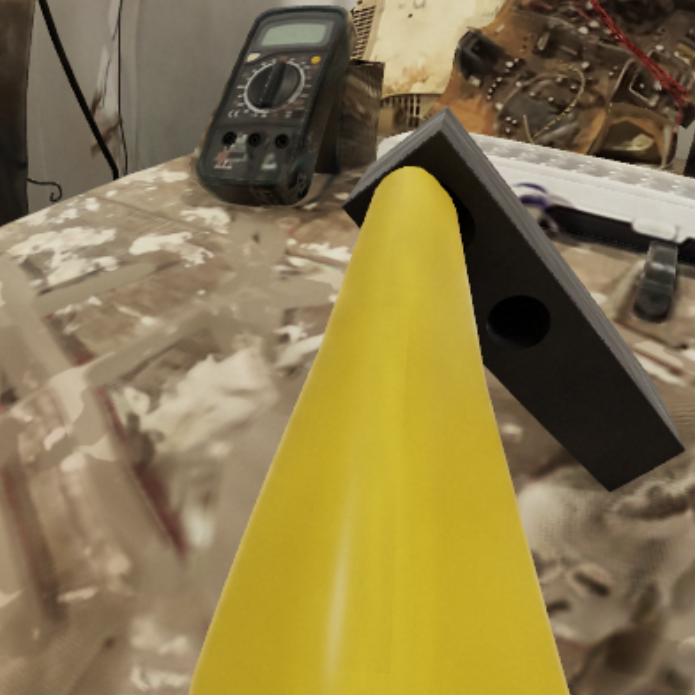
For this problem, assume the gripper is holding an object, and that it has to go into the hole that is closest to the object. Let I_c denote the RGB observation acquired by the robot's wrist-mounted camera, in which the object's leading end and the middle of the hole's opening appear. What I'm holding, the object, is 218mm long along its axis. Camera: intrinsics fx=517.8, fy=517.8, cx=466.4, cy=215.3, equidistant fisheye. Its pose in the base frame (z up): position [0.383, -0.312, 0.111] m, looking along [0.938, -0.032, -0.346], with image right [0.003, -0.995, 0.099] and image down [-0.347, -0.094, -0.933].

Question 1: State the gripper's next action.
Swing the object's rear end 4° left, pivoting on its leading end. Move the object 3.9 mm right and 3.9 mm away from the camera. Then slide it straight in.
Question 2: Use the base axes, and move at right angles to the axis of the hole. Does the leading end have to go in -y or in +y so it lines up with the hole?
-y
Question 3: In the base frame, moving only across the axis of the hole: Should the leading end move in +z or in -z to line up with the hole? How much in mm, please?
4.4 mm -z
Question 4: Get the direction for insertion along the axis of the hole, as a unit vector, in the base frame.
[1.00, 0.00, 0.00]
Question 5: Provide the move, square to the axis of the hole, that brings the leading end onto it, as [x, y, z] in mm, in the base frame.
[0.0, -3.3, -4.4]
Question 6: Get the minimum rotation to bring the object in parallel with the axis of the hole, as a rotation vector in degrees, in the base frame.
[0, 1, -4]
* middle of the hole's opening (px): (432, 221)
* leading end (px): (415, 202)
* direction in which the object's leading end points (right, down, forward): [-0.06, -0.38, 0.92]
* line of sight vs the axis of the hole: 21°
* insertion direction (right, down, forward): [0.00, -0.35, 0.94]
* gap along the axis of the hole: 2.6 mm
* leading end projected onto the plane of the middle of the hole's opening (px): (416, 197)
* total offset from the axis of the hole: 5.6 mm
